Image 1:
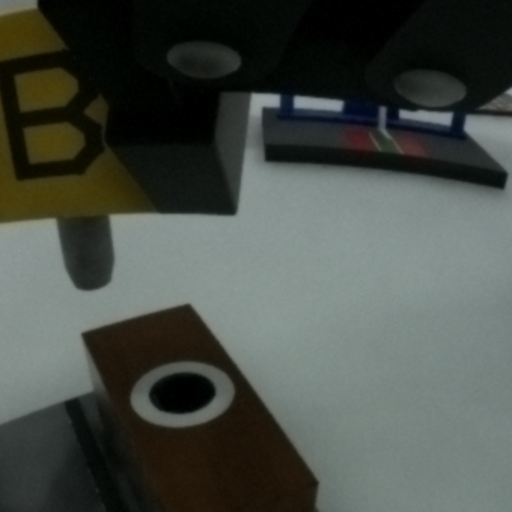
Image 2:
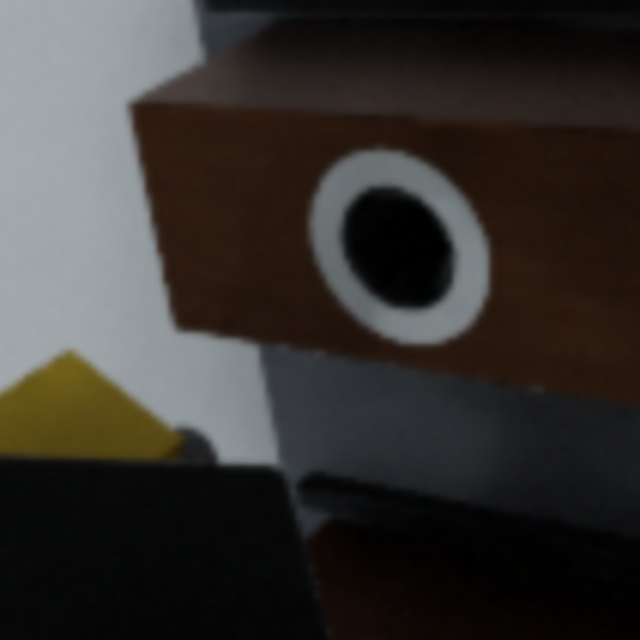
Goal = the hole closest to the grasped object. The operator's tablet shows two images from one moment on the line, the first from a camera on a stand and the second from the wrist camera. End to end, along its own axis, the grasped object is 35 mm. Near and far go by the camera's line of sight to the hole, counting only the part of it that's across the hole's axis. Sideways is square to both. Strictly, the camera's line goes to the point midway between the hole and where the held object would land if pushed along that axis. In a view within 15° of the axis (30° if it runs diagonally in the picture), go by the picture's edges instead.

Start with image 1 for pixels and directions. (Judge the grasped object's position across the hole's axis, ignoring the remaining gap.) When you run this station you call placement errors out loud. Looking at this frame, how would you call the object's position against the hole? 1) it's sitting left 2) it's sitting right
1
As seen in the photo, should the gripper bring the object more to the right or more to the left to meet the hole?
It should bring it more to the right.
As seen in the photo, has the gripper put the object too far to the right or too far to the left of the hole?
It has put it too far to the left.
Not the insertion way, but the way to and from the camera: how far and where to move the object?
4.5 mm closer to the camera
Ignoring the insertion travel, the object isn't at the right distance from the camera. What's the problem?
It's too far from the camera.
